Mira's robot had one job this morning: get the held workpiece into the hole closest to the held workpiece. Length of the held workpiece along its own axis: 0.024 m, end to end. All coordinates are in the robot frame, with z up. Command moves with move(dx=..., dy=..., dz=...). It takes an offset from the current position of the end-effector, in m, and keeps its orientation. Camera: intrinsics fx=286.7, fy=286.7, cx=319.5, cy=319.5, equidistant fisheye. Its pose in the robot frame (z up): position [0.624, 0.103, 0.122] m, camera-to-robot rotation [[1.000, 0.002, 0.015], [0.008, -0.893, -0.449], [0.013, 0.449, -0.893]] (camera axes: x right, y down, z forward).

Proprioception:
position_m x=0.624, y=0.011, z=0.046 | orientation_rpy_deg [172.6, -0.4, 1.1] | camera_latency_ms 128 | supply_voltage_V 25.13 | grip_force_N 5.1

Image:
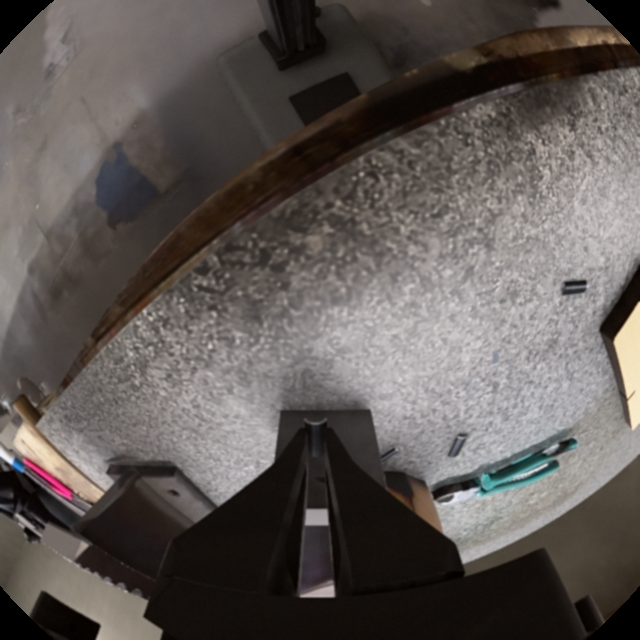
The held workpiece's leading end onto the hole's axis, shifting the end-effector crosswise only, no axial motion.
move(dx=0.004, dy=0.000, dz=0.002)
